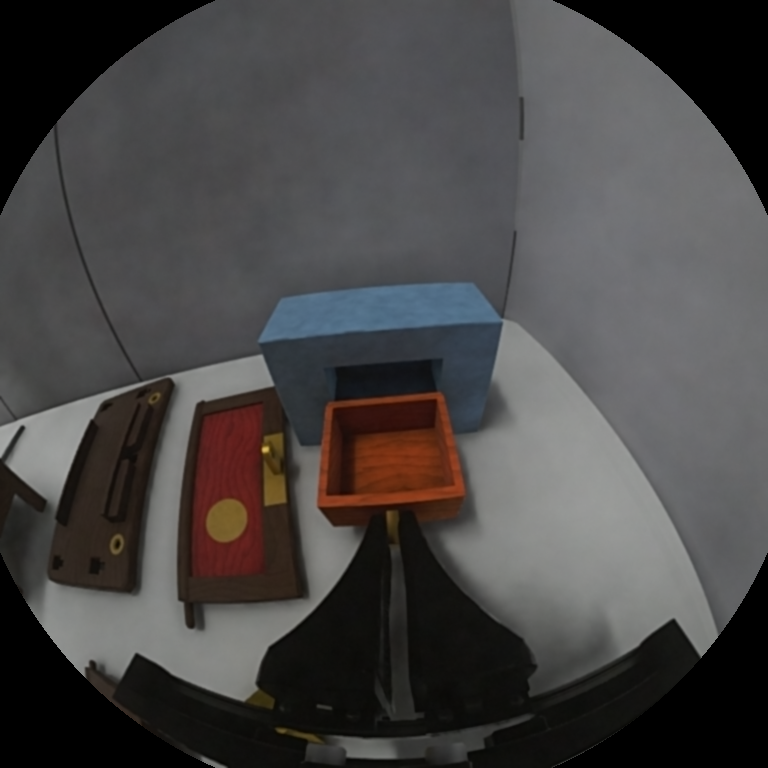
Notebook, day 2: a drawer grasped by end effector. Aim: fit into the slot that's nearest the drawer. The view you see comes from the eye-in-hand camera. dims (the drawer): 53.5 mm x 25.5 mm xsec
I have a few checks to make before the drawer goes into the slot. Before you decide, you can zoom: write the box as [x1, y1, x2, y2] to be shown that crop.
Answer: [280, 260, 580, 560]
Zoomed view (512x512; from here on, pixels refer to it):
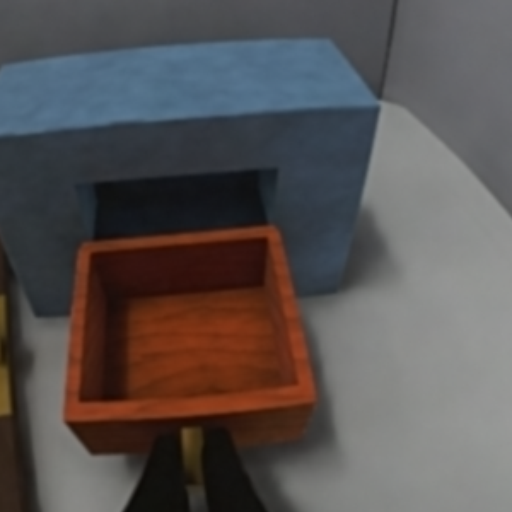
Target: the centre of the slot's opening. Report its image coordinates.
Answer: (179, 213)
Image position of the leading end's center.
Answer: (181, 261)
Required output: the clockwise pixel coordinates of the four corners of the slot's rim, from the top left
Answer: (73, 184), (278, 167), (272, 238), (91, 253)
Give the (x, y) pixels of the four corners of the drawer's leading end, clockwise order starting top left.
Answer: (81, 241), (275, 223), (270, 278), (99, 293)
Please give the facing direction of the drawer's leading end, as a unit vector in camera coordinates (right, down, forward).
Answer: [-0.05, -0.71, 0.70]
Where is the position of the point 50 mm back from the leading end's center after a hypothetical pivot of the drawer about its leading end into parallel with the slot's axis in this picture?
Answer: (194, 425)
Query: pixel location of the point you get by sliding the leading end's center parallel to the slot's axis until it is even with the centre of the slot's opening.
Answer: (179, 240)
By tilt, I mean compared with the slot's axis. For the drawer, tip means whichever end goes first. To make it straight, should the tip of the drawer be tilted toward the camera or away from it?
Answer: The tip should be tilted 3° away from the camera.
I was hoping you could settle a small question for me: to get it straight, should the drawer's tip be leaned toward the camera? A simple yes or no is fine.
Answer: No
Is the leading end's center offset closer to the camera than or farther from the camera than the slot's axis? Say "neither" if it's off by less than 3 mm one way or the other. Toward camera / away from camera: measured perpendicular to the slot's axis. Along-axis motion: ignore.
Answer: Farther
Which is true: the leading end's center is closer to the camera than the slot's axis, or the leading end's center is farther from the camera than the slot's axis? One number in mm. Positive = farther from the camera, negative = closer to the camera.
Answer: 10.9
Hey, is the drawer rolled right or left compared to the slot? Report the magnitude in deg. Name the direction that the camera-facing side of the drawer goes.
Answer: Left, 1 degree
